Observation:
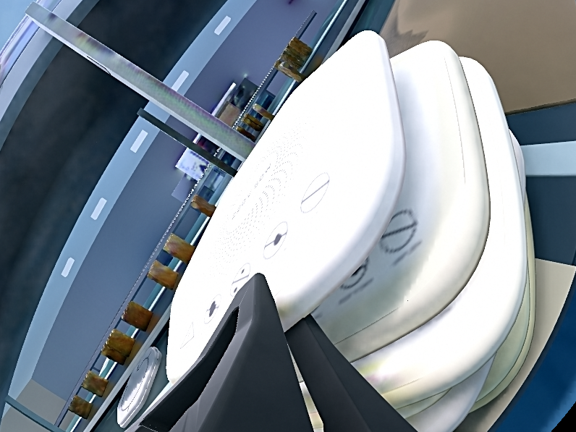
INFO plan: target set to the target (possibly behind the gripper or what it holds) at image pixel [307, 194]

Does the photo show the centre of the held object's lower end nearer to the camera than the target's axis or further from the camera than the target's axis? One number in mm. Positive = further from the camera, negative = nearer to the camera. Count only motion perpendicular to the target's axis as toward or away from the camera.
10
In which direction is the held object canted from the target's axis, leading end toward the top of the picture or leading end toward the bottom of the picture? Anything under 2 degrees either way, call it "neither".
neither
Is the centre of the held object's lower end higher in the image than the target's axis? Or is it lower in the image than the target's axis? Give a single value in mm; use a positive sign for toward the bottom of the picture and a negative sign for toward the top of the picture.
19
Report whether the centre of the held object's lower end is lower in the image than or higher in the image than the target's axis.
Lower
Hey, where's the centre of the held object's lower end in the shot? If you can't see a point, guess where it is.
(263, 199)
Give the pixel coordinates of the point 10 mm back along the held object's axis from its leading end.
(251, 192)
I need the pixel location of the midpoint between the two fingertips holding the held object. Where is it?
(264, 289)
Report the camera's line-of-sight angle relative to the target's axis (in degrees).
69 degrees
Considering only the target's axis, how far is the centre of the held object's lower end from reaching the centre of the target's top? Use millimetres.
22 mm
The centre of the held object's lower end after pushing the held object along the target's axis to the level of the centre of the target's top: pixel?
(288, 214)
